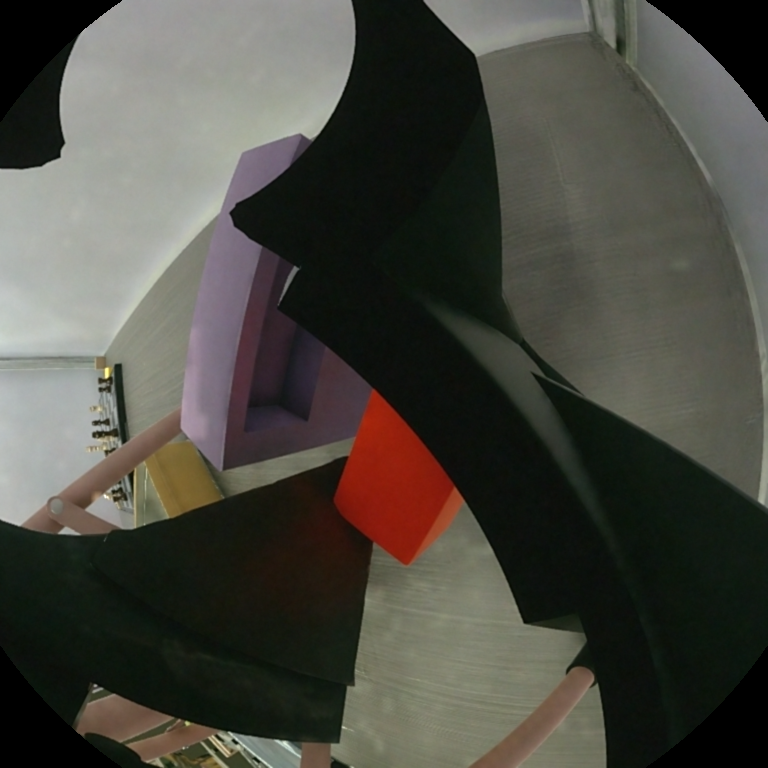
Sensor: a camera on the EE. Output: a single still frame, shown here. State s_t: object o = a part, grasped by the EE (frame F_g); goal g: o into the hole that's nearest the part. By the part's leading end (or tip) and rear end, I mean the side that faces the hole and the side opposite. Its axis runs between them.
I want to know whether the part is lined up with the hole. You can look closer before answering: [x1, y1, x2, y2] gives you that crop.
[100, 120, 570, 590]
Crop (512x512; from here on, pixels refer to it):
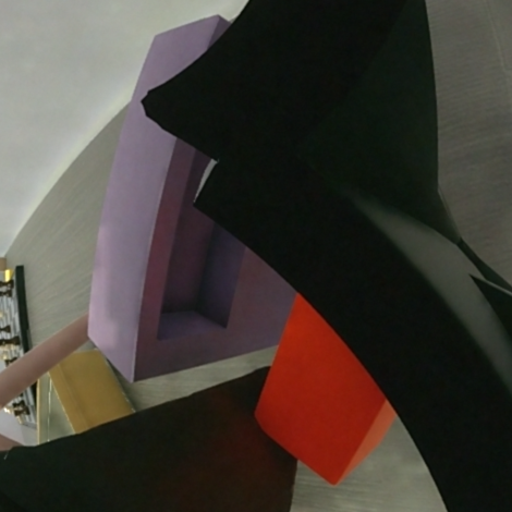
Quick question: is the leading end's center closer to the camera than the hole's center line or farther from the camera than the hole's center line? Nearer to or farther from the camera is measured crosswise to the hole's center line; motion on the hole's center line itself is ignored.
farther
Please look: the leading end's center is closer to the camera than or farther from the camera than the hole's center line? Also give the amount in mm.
12.1 mm farther
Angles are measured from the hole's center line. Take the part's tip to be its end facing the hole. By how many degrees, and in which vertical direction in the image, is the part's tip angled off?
6° up
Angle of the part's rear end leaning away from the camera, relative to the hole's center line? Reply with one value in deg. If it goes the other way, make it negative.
0
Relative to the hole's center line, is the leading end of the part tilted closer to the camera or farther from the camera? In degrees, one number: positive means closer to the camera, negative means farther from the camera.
0
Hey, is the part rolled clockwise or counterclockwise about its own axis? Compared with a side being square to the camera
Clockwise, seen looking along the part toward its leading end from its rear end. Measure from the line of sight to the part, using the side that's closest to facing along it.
counterclockwise
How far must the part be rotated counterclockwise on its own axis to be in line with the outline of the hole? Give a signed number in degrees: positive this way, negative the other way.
-1
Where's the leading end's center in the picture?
[312, 327]
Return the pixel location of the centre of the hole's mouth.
[212, 246]
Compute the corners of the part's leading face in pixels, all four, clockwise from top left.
[321, 222], [372, 235], [307, 394], [250, 421]
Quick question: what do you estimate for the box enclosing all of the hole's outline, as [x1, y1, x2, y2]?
[156, 136, 268, 341]
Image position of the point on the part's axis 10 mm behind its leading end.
[346, 348]
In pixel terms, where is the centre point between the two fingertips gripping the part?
[326, 311]
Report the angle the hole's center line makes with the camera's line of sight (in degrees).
44
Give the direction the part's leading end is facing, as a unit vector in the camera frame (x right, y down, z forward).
[-0.76, -0.43, 0.49]
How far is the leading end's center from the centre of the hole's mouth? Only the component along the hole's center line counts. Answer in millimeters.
29.9 mm
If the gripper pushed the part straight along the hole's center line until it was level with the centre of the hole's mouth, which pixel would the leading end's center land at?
[227, 285]
